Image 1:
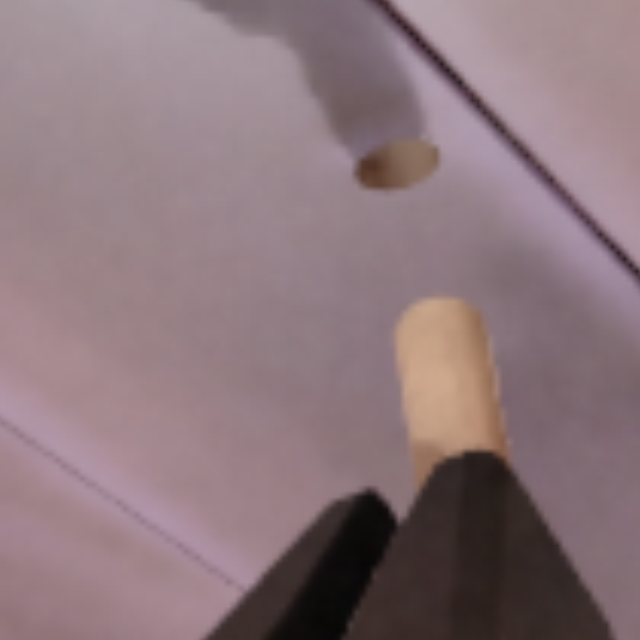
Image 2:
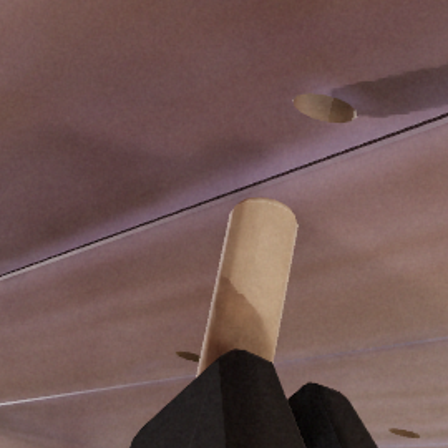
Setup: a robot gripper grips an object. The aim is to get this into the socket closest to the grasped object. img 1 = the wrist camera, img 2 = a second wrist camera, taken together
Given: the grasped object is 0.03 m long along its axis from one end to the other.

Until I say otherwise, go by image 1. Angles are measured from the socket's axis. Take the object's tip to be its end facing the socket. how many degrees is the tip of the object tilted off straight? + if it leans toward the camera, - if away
-10°
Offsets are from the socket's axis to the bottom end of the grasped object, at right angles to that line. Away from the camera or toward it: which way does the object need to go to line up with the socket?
toward
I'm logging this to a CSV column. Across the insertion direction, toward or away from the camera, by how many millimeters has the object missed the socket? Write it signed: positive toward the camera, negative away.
-4
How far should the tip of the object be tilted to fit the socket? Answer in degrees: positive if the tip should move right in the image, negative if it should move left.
-6°
